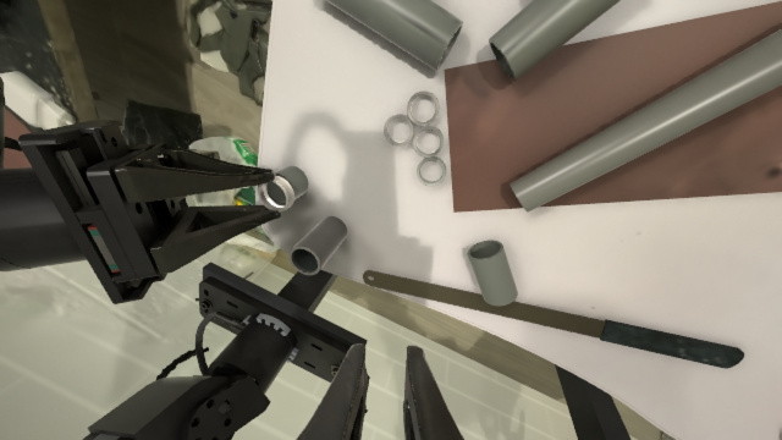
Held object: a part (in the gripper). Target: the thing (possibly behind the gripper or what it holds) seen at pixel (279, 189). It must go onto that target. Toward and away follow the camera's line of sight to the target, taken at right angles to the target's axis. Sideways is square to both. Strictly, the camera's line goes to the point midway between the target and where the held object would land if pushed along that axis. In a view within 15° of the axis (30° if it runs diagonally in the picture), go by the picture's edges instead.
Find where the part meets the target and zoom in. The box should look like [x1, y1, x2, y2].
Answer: [210, 120, 340, 250]
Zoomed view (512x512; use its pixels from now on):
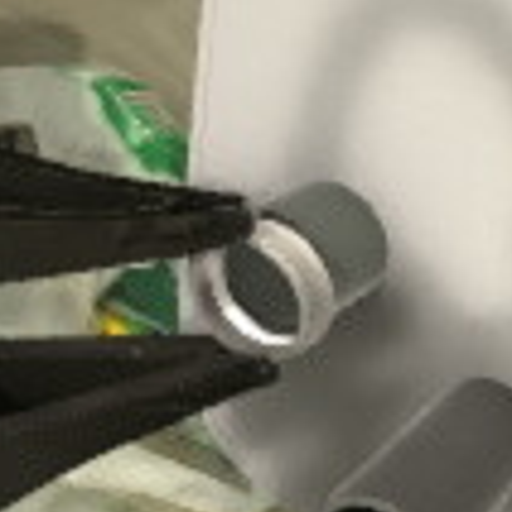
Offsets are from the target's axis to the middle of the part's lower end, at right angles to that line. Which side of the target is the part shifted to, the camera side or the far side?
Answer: The camera side, 4 mm.
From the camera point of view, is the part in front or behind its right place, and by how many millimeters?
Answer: In front, 4 mm
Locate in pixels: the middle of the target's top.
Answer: [272, 273]
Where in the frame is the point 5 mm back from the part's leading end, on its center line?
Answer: [257, 293]
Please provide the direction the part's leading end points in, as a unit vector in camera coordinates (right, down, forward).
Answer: [0.27, -0.43, 0.86]
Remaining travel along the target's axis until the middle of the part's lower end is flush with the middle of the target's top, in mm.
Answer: 6 mm
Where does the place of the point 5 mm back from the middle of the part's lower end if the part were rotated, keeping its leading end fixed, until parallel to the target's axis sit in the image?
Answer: [257, 293]
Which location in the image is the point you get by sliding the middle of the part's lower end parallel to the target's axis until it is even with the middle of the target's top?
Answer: [293, 273]
